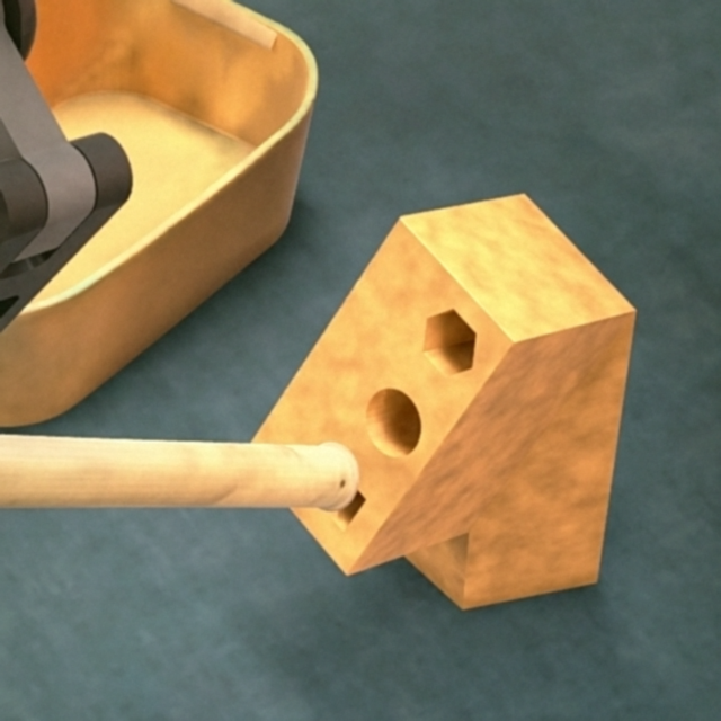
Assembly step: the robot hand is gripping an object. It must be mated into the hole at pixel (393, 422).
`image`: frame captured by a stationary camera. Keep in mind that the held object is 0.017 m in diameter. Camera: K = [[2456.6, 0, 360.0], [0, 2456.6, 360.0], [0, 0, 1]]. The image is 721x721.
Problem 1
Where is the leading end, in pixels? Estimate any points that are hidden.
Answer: [330, 477]

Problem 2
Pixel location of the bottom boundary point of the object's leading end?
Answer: [337, 511]

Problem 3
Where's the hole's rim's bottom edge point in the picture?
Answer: [403, 456]

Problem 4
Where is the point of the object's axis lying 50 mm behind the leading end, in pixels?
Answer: [208, 475]

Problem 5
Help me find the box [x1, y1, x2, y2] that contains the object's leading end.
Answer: [302, 442, 359, 511]

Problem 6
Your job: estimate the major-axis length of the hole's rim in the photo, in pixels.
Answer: 71 px

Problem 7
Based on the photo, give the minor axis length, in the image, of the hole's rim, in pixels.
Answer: 54 px

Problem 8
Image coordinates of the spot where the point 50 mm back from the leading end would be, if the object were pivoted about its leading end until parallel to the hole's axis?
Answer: [193, 519]

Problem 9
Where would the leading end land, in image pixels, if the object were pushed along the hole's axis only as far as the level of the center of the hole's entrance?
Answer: [384, 460]

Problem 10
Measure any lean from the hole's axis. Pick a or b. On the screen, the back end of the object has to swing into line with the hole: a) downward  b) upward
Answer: a

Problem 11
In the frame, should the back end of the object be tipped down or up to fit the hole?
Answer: down

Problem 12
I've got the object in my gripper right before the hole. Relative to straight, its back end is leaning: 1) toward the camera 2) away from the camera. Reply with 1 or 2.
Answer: 1

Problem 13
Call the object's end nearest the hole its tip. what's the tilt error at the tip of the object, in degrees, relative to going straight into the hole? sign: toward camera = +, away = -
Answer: -8.5°

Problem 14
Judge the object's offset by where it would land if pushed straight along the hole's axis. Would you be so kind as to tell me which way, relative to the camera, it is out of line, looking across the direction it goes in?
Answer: Away from the camera

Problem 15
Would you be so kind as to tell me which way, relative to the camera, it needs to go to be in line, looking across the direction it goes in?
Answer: Toward the camera
